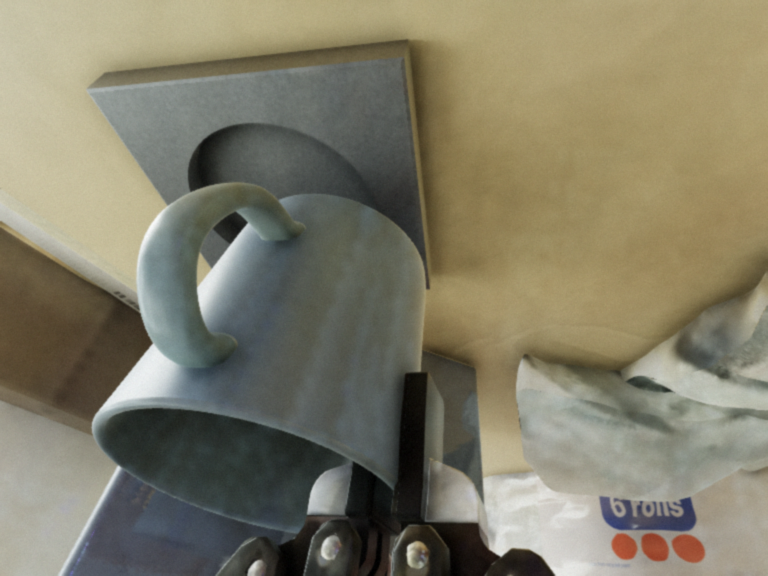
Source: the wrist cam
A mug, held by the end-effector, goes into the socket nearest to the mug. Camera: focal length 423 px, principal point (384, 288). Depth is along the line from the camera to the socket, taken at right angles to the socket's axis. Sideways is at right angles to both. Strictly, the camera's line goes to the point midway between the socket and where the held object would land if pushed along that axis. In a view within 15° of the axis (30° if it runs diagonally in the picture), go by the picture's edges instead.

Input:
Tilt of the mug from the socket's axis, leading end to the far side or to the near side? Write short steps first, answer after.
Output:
Leading end at (333, 271)
50 mm back along its center line: (297, 370)
If it were straight, that would be at (304, 378)
The difference has a component of 5.4 px to the near side
At about 1.25 px/mm, that's 5.4 / 1.25 = 4.3 mm
Its rear end leans asin(4.3 / 50) = 5° that way, so its leading end points to the far side
So: Far side
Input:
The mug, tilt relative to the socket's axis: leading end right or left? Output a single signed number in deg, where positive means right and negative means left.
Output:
4
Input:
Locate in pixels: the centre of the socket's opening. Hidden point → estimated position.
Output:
(283, 210)
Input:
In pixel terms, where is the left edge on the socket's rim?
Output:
(187, 174)
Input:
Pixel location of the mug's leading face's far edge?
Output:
(310, 321)
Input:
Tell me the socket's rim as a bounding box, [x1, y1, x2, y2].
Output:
[187, 123, 376, 271]
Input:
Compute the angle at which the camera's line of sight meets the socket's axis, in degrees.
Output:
46 degrees
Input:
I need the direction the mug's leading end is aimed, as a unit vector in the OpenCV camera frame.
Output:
[0.17, -0.70, 0.69]
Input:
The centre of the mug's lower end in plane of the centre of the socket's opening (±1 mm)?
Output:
No
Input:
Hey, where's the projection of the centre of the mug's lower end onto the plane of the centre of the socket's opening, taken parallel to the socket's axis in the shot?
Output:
(345, 229)
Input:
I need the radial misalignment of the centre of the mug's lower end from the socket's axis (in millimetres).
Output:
28.9 mm
